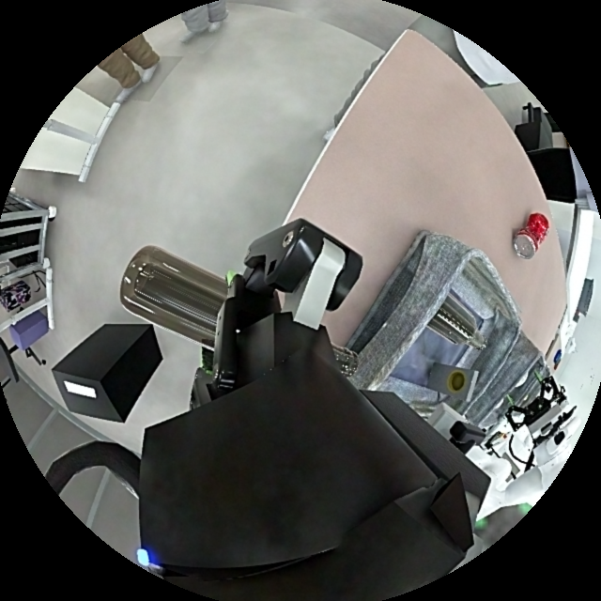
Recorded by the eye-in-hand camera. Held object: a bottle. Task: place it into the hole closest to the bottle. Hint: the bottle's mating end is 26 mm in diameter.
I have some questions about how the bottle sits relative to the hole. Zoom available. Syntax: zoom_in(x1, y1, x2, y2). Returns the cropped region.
zoom_in(300, 260, 500, 460)
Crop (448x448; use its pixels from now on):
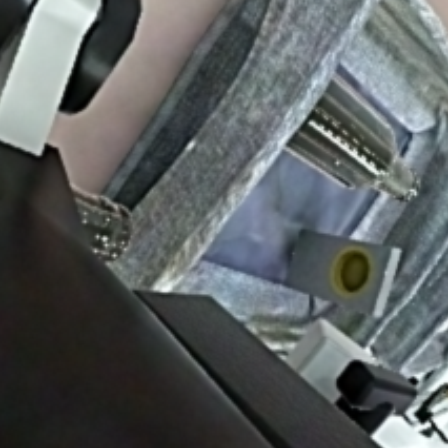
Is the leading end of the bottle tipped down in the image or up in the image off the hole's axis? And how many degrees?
Hard to tell from this view: somewhere between 1.0° up and 28.0° down. A closer look or another angle would help.
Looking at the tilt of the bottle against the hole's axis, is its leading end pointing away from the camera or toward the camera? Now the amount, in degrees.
Unclear from this view: somewhere between 11.0° toward and 18.0° away. A closer look or another angle would help.
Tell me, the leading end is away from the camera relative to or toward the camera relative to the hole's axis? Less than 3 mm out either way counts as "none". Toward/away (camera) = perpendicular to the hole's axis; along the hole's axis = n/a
none
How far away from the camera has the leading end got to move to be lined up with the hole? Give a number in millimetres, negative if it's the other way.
0
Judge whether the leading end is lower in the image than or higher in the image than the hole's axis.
lower
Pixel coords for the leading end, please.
(113, 235)
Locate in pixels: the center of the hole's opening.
(351, 271)
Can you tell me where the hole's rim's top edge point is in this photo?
(356, 250)
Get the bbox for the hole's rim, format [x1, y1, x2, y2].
[334, 250, 369, 292]
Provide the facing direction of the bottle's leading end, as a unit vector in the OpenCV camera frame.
[0.85, 0.40, 0.33]
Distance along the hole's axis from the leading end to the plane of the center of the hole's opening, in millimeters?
Can't tell exactly at this size: about 190 to 227 mm. A closer look would help.
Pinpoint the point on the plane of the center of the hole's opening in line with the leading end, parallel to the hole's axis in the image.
(349, 282)
